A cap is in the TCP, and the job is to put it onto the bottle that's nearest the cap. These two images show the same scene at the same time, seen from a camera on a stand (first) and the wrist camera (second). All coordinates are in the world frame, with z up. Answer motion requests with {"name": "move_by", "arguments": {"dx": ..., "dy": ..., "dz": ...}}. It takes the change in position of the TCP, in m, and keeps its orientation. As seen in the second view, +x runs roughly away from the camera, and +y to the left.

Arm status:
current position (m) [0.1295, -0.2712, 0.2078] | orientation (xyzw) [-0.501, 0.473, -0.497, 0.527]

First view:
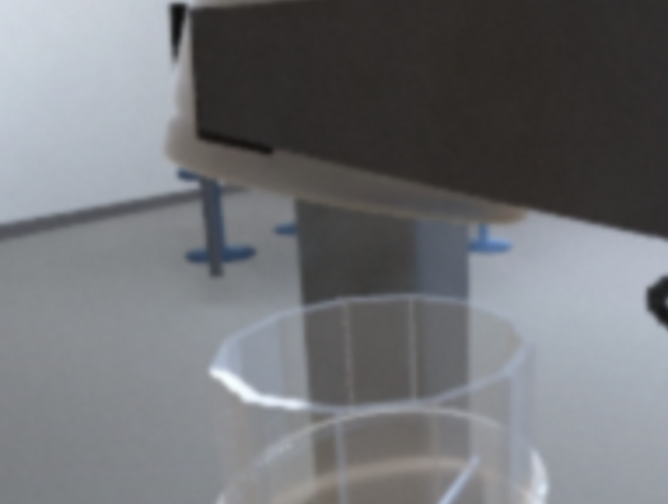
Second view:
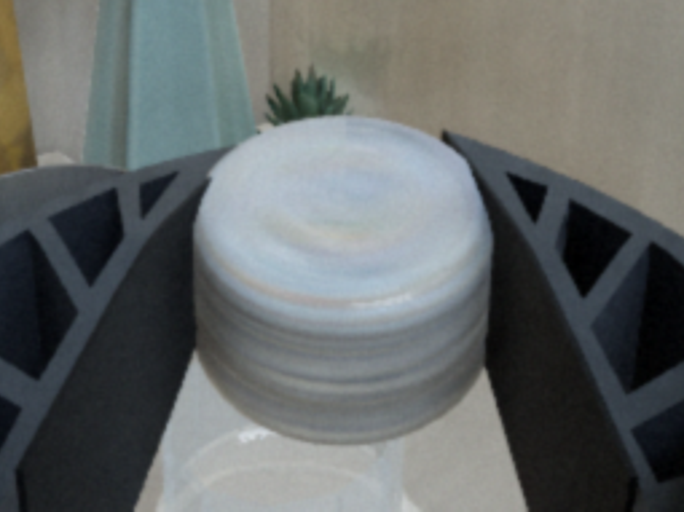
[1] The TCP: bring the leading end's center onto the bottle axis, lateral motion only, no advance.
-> {"name": "move_by", "arguments": {"dx": 0.0001, "dy": 0.0086, "dz": 0.0000}}
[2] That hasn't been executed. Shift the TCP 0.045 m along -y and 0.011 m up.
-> {"name": "move_by", "arguments": {"dx": 0.0000, "dy": -0.0450, "dz": 0.0110}}
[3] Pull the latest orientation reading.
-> [-0.501, 0.473, -0.497, 0.527]
